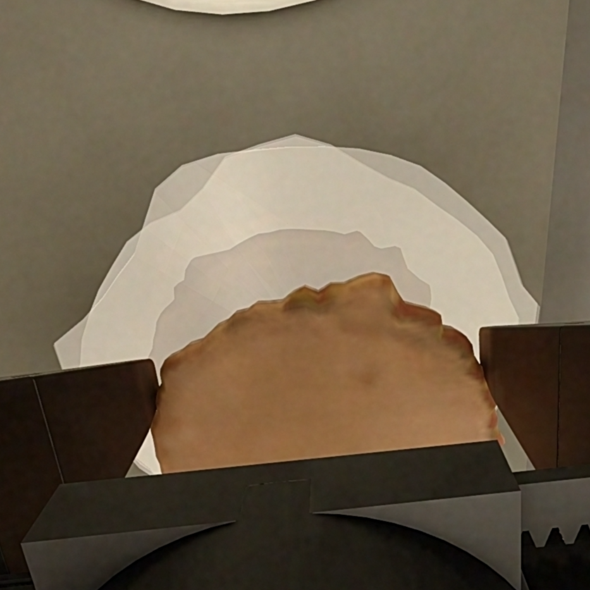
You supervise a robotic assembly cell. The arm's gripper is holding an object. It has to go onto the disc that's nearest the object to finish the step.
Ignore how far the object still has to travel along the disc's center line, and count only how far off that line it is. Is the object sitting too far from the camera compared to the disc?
Yes
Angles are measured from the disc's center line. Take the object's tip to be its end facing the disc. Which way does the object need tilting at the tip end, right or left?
Left
